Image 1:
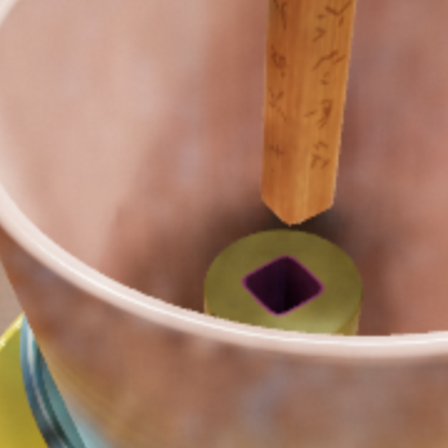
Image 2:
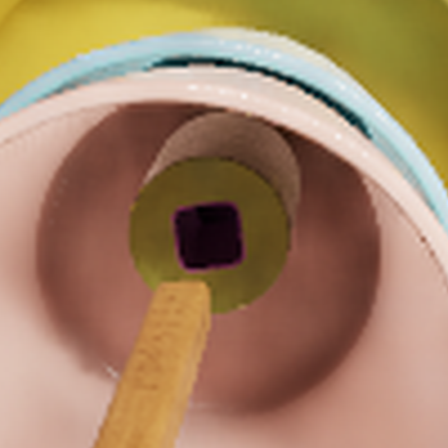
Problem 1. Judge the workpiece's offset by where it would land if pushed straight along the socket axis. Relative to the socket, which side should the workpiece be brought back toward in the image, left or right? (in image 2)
Right

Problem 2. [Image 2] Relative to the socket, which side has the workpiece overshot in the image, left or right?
Left

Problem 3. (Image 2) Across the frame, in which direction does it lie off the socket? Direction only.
left

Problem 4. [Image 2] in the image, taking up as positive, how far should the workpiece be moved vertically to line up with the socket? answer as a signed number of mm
+4.5 mm
